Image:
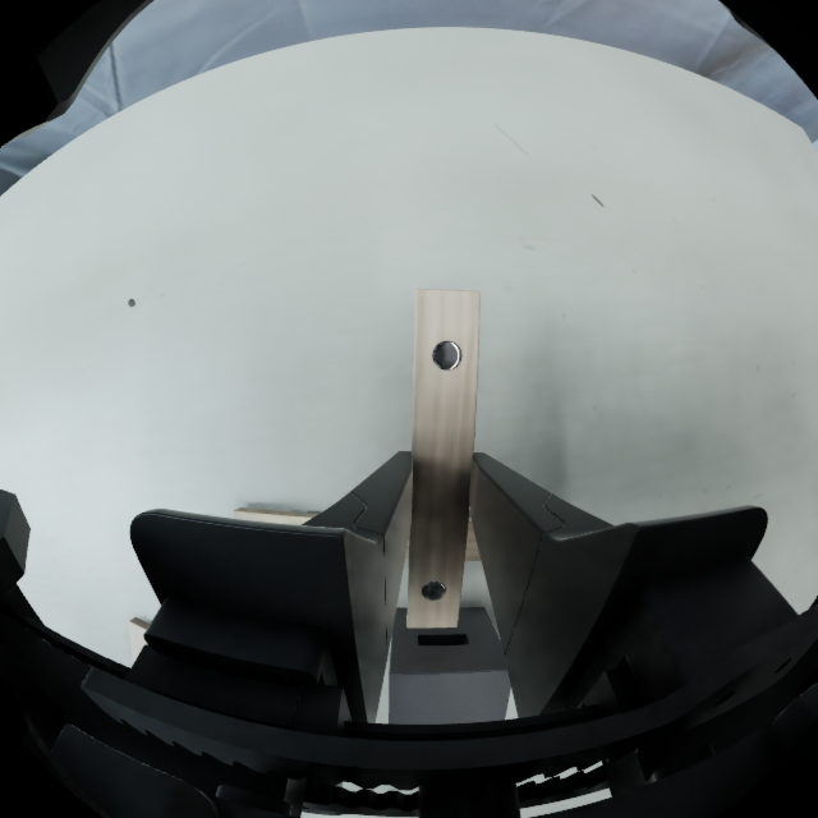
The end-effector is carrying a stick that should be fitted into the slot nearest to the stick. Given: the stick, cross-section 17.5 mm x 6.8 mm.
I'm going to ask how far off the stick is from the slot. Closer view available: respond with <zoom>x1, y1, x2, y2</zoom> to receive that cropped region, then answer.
<zoom>290, 470, 570, 750</zoom>
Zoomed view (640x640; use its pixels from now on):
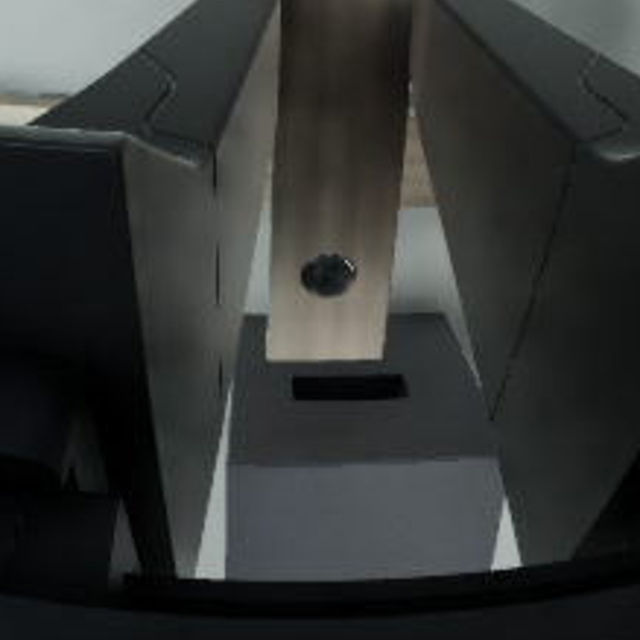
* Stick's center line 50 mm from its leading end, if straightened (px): (336, 37)
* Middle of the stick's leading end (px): (323, 347)
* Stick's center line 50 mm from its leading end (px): (341, 59)
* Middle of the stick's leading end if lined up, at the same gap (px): (353, 325)
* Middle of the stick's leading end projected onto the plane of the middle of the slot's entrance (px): (320, 413)
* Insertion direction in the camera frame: [-0.03, 1.00, -0.06]
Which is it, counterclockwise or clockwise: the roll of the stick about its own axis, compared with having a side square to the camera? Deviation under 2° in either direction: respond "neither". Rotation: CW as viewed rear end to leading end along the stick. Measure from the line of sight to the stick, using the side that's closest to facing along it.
Counterclockwise
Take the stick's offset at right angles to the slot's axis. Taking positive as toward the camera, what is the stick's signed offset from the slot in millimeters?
+8.5 mm
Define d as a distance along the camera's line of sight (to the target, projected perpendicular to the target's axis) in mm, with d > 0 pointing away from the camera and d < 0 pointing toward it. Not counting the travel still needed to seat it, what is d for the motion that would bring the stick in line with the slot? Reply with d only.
8.5
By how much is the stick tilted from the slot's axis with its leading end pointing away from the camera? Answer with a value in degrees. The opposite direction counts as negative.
13
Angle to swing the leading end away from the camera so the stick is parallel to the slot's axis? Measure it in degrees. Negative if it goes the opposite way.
-13
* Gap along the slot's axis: 12.7 mm
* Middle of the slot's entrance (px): (349, 388)
